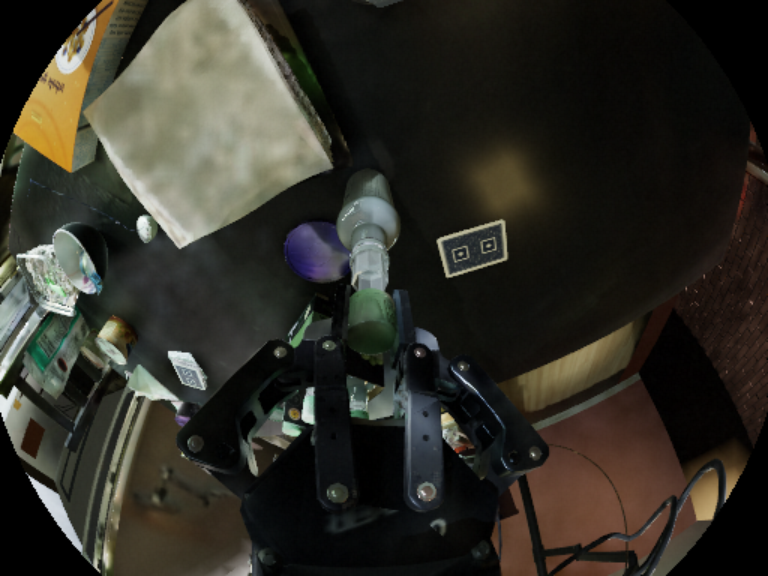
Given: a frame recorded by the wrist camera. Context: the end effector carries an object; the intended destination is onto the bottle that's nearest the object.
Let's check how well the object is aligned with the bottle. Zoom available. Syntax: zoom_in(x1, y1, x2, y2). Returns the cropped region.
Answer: zoom_in(310, 230, 460, 380)
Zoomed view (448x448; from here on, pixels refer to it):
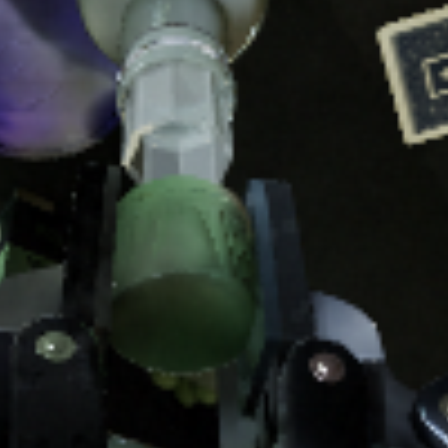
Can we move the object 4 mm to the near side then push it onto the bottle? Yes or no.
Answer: Yes. It's already straight, so go ahead.
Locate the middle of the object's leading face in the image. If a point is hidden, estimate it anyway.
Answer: (179, 230)
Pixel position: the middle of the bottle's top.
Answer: (177, 159)
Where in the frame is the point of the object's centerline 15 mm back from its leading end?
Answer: (181, 292)
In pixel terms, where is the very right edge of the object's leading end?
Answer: (250, 228)
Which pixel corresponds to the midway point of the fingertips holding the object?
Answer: (178, 212)
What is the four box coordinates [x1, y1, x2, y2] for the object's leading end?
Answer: [109, 174, 250, 279]
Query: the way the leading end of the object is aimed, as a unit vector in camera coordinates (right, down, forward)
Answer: [-0.05, -0.63, 0.78]
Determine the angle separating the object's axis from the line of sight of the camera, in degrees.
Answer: 42.6
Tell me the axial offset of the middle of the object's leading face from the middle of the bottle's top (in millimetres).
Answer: 15
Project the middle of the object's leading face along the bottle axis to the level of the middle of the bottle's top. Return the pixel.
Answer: (178, 174)
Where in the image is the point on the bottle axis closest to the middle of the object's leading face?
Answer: (179, 214)
